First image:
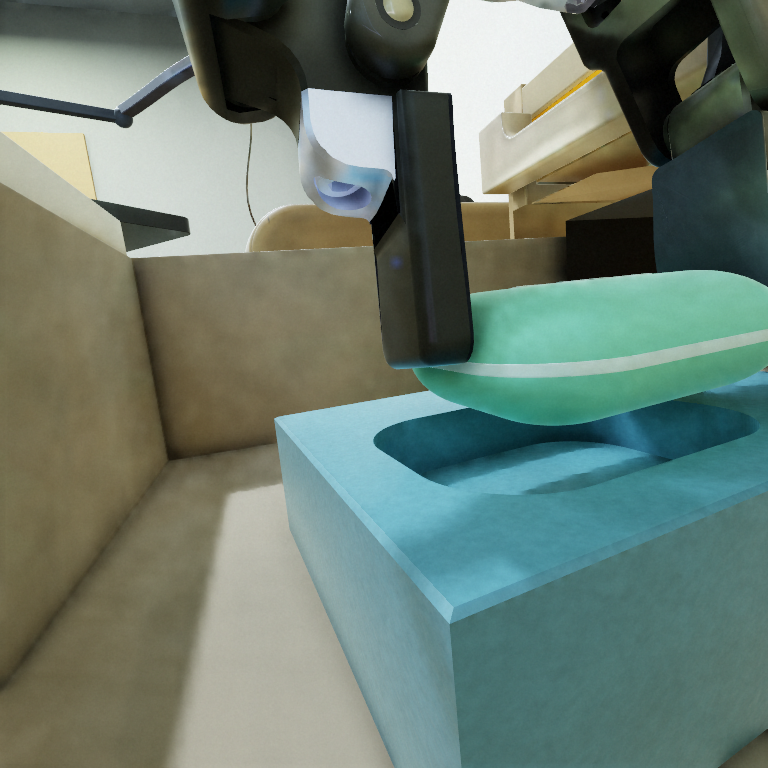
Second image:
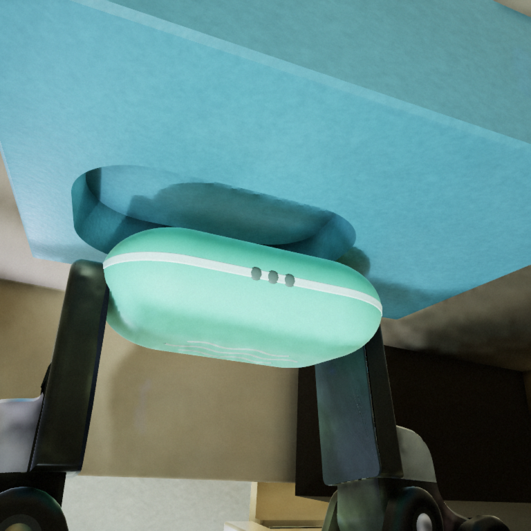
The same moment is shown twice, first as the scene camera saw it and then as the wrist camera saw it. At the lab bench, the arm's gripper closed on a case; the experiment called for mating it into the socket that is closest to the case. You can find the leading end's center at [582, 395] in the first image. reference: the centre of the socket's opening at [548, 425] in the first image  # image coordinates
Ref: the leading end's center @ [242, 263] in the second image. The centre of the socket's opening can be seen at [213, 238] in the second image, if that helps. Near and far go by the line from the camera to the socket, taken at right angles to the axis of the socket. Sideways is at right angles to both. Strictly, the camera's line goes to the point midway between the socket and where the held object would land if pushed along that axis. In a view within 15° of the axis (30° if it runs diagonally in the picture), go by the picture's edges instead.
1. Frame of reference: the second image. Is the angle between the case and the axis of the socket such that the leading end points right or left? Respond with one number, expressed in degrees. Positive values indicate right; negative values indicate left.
+1.4

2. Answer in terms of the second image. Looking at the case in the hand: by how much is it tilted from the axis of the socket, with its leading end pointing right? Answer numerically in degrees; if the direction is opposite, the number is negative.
+1.4

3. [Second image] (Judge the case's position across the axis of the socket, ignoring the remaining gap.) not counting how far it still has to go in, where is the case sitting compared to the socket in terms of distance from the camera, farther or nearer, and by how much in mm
farther, 3 mm

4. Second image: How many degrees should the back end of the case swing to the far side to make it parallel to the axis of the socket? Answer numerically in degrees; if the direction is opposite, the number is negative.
-1.5
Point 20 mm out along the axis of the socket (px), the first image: [543, 317]
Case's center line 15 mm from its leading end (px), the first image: [580, 316]
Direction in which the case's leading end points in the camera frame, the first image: [0.10, 0.98, 0.18]
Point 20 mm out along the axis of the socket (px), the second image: [204, 321]
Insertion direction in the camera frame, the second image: [0.06, -0.92, 0.39]
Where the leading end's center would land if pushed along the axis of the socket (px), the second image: [244, 246]
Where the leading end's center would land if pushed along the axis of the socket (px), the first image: [582, 418]
